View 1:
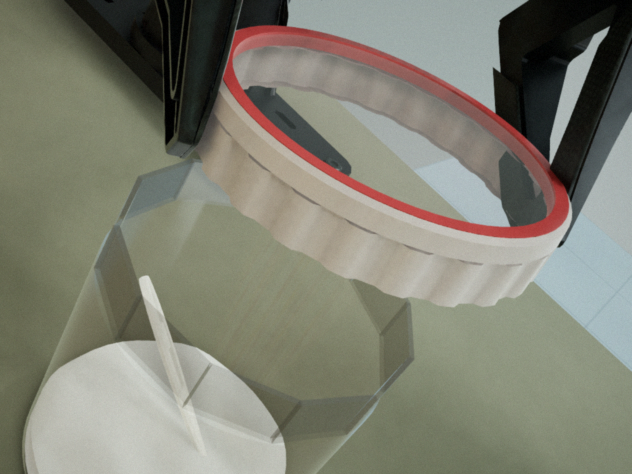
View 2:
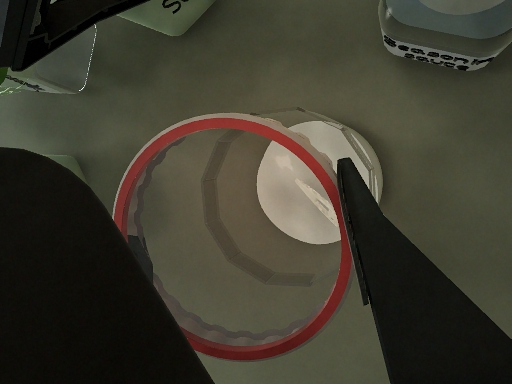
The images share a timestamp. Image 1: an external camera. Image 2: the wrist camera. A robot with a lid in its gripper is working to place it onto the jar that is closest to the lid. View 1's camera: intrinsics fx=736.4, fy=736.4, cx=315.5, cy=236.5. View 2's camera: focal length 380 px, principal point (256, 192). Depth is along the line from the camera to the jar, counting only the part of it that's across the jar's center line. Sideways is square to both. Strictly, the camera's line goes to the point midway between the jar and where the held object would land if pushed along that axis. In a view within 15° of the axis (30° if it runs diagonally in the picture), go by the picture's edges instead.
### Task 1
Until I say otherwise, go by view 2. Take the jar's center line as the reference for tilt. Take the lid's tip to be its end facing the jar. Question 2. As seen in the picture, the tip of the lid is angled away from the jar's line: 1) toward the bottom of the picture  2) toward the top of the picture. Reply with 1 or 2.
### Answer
2
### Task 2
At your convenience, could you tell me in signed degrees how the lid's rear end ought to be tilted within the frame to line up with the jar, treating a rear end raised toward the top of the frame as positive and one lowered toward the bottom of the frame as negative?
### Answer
+5°
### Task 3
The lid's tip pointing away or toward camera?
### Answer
away
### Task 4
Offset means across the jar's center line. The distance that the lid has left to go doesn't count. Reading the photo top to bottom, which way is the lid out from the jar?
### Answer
Toward the bottom
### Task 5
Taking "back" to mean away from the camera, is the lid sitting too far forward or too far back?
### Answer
too far back
